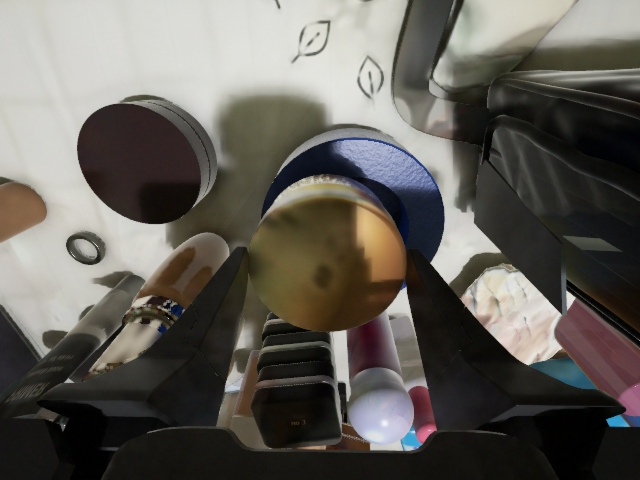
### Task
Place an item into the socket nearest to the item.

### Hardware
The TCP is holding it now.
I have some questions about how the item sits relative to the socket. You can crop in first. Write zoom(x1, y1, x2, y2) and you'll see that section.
zoom(190, 30, 480, 320)
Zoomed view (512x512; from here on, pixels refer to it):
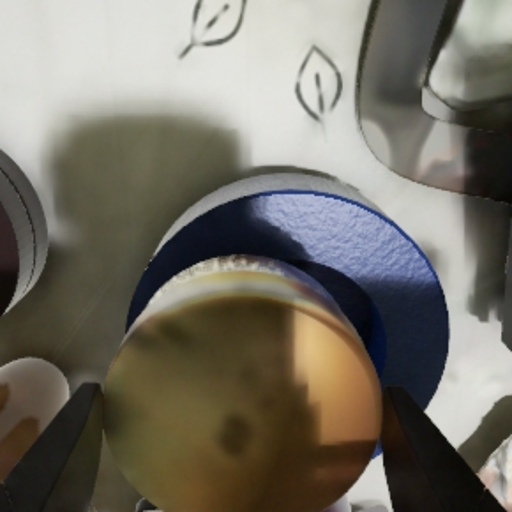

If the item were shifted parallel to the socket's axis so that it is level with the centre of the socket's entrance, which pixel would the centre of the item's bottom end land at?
(242, 330)

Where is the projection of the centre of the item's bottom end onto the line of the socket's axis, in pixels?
(289, 390)

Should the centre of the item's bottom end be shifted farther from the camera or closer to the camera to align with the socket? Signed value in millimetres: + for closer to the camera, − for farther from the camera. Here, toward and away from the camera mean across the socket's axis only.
-11.2

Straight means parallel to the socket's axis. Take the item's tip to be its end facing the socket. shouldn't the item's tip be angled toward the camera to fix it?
yes

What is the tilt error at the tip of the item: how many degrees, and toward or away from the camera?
2° away from the camera

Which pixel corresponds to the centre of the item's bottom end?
(242, 361)

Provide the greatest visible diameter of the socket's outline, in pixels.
201 px

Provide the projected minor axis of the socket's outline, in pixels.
180 px

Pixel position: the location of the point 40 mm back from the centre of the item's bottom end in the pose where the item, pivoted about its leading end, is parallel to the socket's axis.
(240, 433)

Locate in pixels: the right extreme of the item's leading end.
(352, 354)

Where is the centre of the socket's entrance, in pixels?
(285, 356)

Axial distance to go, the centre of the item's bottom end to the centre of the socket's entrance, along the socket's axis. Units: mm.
24.8 mm

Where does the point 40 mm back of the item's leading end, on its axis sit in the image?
(241, 428)

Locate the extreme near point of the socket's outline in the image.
(281, 259)

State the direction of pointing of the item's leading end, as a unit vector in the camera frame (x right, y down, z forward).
[0.02, -0.43, 0.90]

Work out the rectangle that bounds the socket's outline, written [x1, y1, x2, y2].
[185, 259, 386, 439]

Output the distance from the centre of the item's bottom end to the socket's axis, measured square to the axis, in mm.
18.3 mm
